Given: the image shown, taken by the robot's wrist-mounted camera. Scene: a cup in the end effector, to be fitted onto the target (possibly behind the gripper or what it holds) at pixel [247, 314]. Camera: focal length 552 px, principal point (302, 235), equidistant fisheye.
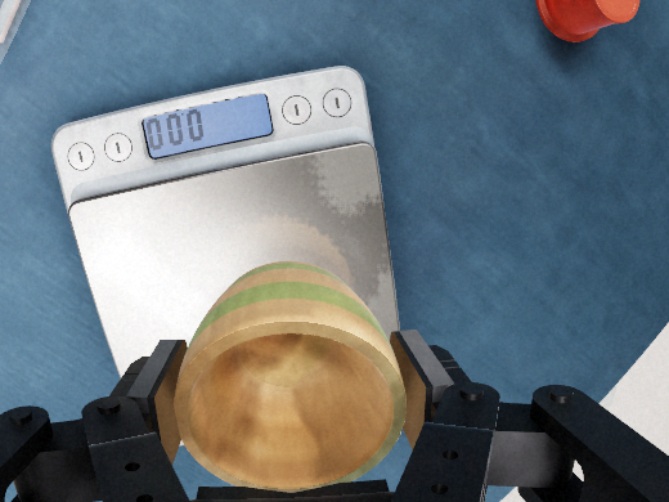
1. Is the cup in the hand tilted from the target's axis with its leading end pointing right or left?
Right

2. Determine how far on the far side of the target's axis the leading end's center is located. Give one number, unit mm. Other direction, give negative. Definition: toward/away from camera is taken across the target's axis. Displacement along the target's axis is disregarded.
+2.9

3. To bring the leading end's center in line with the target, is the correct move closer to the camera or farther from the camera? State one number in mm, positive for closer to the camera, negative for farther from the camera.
+2.9

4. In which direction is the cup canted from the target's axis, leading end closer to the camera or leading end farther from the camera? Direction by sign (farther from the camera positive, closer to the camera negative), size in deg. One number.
-5

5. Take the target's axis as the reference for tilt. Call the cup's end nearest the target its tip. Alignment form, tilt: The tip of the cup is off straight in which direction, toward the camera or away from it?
The tip is off straight by 5° toward the camera.
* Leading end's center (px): (288, 327)
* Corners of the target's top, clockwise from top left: (63, 203), (375, 139), (409, 402), (147, 452)
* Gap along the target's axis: 6.3 mm
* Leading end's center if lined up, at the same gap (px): (248, 322)
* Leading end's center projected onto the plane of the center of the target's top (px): (286, 319)
